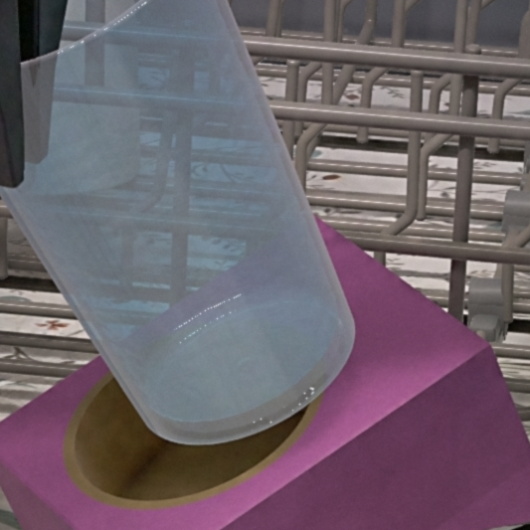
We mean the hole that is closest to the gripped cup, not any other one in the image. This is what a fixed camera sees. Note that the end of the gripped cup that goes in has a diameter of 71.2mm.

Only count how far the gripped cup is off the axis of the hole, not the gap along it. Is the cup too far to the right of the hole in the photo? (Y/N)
Y
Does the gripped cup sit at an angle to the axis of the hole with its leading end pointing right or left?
Right
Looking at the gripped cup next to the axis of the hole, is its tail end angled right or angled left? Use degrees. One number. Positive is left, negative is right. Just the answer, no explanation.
2
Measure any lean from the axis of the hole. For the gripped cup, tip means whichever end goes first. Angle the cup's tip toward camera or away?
away
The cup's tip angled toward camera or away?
toward
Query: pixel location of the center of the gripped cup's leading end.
[248, 370]
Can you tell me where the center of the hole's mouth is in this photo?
[193, 412]
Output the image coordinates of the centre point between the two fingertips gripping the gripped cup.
[11, 168]
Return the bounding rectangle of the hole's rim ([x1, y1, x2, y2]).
[74, 327, 314, 500]
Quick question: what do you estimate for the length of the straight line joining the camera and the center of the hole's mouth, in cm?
117.7 cm
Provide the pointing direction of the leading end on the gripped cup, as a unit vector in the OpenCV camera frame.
[0.38, 0.76, 0.53]
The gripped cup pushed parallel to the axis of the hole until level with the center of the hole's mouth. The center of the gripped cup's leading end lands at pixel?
[259, 394]
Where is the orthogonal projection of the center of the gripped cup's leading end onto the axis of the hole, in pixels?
[182, 388]
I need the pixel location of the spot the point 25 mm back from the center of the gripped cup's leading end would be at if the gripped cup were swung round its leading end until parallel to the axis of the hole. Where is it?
[219, 304]
